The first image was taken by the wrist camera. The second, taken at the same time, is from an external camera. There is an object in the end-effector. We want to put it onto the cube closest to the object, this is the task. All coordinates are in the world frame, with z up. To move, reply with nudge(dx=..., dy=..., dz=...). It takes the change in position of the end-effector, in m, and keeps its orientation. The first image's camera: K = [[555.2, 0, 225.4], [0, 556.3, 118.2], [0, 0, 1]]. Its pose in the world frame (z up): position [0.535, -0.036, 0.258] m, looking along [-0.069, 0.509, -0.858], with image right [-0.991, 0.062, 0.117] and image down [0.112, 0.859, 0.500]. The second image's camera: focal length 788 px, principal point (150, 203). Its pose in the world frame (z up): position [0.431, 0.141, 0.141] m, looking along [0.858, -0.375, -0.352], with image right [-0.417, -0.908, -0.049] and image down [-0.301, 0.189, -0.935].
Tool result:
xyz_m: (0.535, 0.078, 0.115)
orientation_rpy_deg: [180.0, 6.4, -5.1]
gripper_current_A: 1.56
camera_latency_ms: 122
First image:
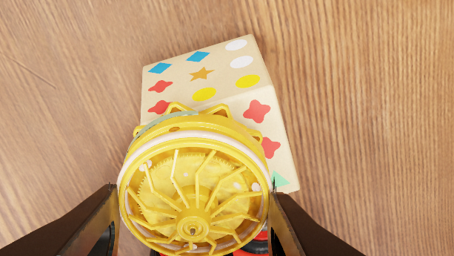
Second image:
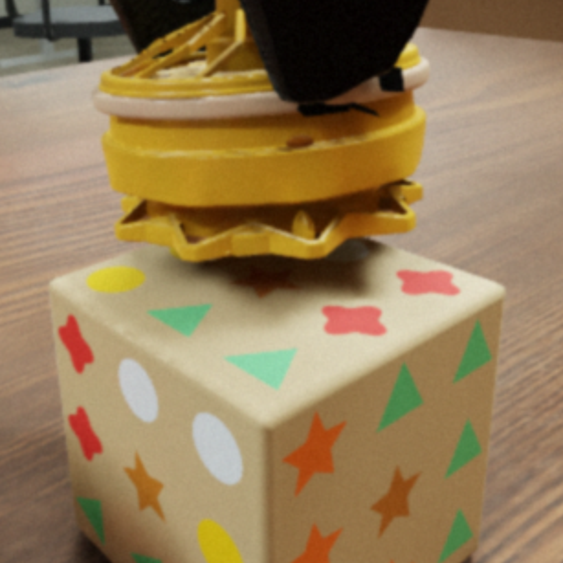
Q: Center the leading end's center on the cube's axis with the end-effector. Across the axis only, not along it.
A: nudge(dx=-0.010, dy=0.006, dz=0.000)
